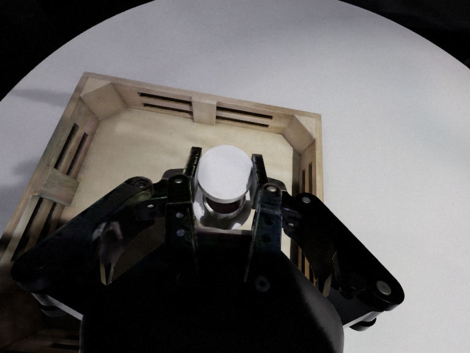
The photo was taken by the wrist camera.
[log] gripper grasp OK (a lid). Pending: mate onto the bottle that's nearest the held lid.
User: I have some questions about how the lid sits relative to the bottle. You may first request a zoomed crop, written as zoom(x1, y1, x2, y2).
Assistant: zoom(160, 130, 290, 260)
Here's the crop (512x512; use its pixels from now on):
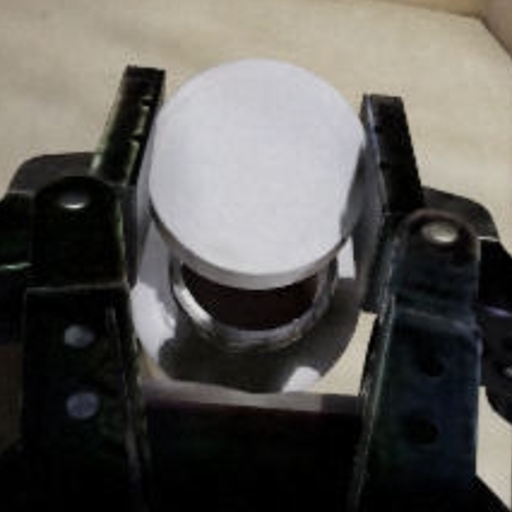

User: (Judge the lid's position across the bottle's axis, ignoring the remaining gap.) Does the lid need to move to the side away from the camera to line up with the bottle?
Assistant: No

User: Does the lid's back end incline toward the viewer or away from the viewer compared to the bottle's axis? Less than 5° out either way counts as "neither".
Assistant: neither
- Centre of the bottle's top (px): (255, 255)
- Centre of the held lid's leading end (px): (256, 181)
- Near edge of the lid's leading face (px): (231, 286)
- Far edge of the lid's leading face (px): (278, 85)
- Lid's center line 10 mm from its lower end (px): (259, 163)
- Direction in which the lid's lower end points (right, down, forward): [-0.11, 0.31, 0.94]
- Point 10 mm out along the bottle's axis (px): (259, 242)
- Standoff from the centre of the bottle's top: 23 mm
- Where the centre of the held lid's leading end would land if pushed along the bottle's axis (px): (248, 219)
